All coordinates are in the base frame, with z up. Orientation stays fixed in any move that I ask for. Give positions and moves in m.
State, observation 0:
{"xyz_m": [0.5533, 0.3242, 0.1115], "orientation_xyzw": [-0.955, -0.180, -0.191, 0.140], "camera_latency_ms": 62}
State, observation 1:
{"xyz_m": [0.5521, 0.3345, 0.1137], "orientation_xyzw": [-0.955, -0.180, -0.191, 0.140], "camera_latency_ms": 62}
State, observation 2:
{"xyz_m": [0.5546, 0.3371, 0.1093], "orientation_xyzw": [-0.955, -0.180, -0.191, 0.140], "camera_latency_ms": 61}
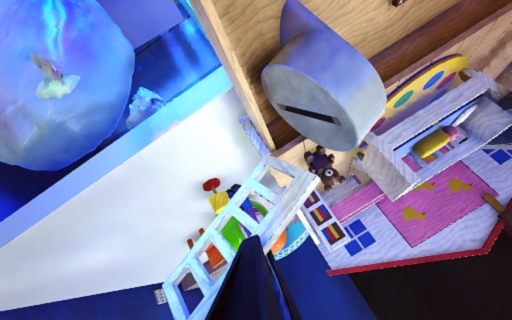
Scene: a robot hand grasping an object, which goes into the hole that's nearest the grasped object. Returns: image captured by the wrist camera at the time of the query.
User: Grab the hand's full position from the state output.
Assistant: [0.5546, 0.3371, 0.1093]
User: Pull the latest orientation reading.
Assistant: [-0.955, -0.180, -0.191, 0.140]
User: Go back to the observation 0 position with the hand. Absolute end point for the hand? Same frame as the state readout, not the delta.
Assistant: [0.5533, 0.3242, 0.1115]
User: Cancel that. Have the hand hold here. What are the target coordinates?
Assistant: [0.5546, 0.3371, 0.1093]
